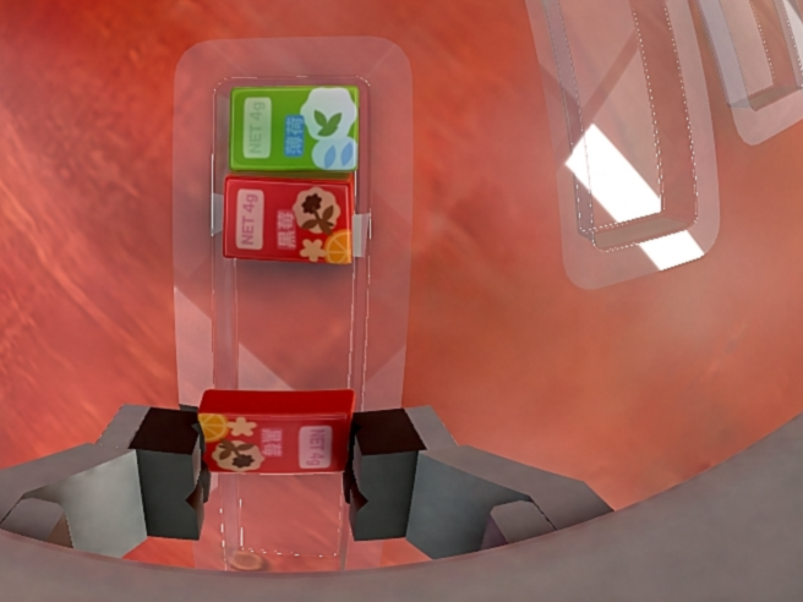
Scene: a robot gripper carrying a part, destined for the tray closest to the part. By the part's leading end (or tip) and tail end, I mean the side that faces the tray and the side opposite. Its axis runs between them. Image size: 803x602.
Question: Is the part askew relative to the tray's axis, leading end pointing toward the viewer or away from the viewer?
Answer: Toward
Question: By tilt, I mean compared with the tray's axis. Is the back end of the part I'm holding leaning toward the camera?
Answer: No.
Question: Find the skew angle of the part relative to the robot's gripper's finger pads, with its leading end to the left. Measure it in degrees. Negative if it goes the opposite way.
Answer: 0.4
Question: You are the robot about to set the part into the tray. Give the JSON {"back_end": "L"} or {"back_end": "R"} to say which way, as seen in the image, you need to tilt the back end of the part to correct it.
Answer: {"back_end": "L"}
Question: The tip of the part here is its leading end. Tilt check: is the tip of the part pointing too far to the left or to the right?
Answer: left
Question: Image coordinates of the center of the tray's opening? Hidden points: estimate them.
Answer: [287, 390]
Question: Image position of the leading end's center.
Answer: [279, 421]
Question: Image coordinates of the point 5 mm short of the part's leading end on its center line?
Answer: [280, 441]
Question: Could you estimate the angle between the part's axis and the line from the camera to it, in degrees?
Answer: 46.5
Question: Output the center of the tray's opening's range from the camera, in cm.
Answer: 10.0 cm
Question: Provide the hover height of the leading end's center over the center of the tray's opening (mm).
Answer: 11.4
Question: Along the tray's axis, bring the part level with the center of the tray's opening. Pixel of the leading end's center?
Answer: [286, 393]
